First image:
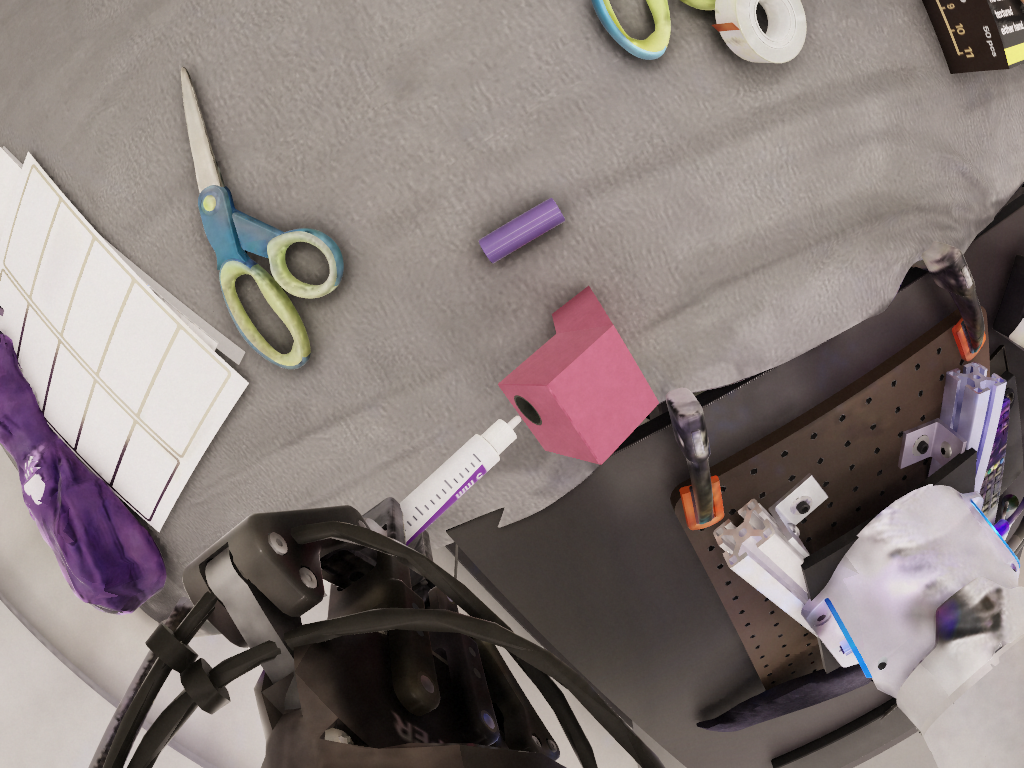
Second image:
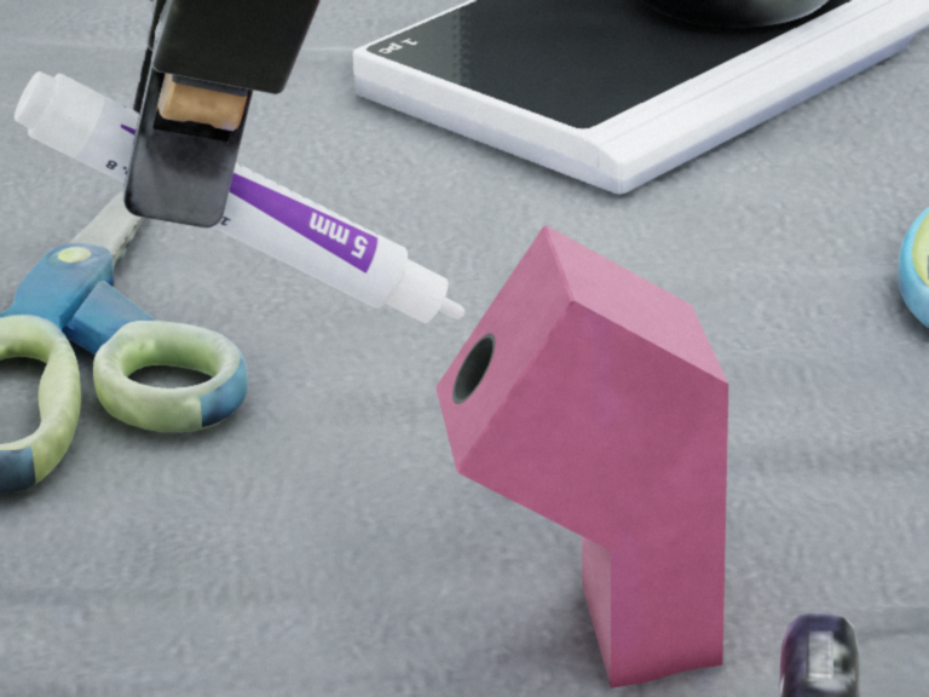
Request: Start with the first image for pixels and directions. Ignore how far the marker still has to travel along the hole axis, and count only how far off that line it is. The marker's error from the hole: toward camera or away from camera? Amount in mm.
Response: Toward camera, 10 mm.

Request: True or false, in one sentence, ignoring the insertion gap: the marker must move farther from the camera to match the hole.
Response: True, it must move farther from the camera.
